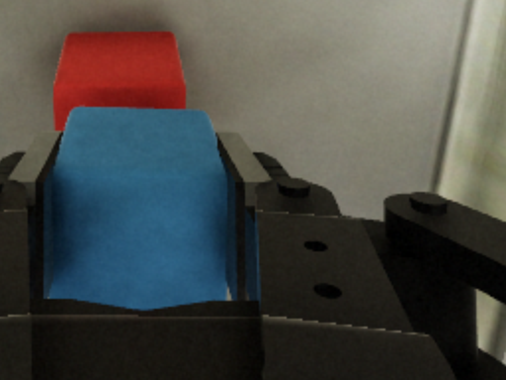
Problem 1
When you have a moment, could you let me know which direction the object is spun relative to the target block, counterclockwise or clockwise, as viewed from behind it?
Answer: Clockwise

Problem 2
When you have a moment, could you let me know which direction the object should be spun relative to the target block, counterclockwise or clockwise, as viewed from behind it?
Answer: Counterclockwise

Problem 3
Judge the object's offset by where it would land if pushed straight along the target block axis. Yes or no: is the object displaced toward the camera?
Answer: Yes

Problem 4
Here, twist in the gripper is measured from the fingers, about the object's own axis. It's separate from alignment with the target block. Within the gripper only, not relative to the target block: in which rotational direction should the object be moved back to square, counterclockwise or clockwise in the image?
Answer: Counterclockwise

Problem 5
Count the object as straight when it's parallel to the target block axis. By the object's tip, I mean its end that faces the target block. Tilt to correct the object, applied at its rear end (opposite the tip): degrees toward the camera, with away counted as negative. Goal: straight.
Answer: -10°

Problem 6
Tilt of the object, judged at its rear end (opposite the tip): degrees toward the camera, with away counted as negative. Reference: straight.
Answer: 10°

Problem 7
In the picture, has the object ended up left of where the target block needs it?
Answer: No

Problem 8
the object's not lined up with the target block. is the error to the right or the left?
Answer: to the right
